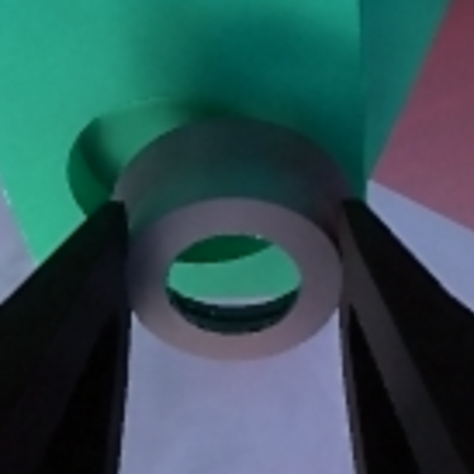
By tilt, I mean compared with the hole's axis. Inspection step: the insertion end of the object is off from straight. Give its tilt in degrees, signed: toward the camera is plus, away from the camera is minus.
-13°
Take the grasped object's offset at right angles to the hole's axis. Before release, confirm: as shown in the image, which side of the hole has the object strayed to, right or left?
Right
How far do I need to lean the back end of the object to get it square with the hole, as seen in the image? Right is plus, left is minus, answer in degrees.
-2°
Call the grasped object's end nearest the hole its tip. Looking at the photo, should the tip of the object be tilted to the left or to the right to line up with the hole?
To the right.
